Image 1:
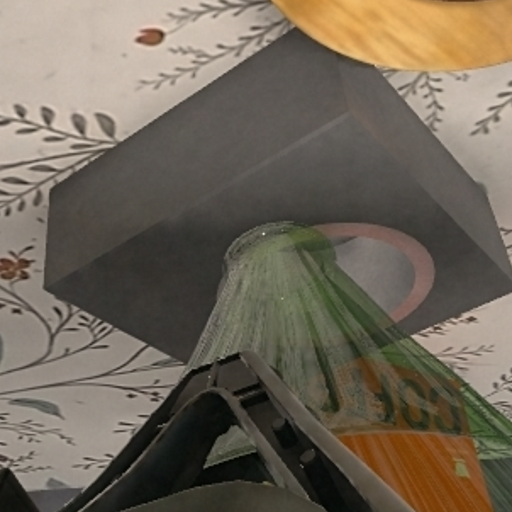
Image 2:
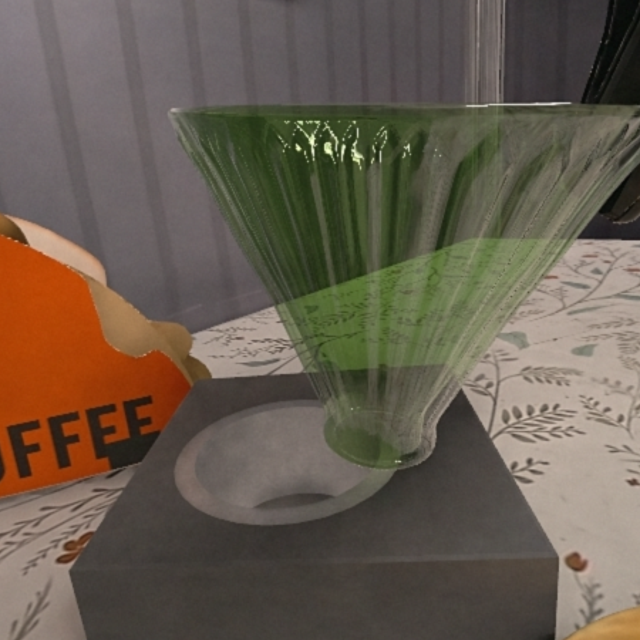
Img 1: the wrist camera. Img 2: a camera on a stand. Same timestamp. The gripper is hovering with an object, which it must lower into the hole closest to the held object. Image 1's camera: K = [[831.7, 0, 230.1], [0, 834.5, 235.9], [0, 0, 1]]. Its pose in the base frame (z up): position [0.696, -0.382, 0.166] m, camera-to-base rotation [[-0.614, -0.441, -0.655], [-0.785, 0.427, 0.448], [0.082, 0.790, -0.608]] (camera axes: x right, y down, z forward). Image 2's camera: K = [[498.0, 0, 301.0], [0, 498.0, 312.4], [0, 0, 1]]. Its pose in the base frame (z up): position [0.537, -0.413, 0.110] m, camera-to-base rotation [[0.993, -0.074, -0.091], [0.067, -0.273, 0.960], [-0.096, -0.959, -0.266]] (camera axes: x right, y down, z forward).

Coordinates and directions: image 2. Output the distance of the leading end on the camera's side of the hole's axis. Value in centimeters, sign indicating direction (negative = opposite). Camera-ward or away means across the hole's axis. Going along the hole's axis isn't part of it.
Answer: 0.2

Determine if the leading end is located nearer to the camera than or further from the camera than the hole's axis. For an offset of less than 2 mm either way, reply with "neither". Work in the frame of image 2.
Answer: Nearer

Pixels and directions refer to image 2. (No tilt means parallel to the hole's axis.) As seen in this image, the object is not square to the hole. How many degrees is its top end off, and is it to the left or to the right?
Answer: 6 degrees, to the right

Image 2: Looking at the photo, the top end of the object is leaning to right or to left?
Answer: right

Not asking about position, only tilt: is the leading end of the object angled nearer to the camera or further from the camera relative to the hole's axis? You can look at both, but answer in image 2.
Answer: Further

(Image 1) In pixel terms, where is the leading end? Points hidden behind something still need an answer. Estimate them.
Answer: (278, 261)

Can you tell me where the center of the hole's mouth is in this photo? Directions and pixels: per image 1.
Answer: (325, 291)

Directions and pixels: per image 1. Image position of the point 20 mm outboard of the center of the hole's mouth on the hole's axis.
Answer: (336, 352)

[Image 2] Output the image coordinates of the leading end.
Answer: (378, 436)

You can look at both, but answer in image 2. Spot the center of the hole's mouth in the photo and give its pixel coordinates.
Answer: (287, 449)

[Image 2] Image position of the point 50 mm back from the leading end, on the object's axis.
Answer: (390, 256)

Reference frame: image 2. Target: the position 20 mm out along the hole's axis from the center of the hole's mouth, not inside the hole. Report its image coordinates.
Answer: (280, 383)

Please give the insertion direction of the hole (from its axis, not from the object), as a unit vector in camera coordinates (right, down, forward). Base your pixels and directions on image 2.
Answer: [0.10, 0.96, 0.27]

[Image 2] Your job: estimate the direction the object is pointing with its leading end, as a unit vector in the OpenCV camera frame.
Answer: [0.00, 0.93, 0.36]

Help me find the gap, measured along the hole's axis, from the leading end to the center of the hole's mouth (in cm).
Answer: 0.3 cm

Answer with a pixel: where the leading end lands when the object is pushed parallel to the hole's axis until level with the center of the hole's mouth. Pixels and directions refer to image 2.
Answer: (378, 446)

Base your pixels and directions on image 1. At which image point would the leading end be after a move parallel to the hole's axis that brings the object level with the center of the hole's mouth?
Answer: (277, 251)

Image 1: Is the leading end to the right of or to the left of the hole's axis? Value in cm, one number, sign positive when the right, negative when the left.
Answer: -1.1

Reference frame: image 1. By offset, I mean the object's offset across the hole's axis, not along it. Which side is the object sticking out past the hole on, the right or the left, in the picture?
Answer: left
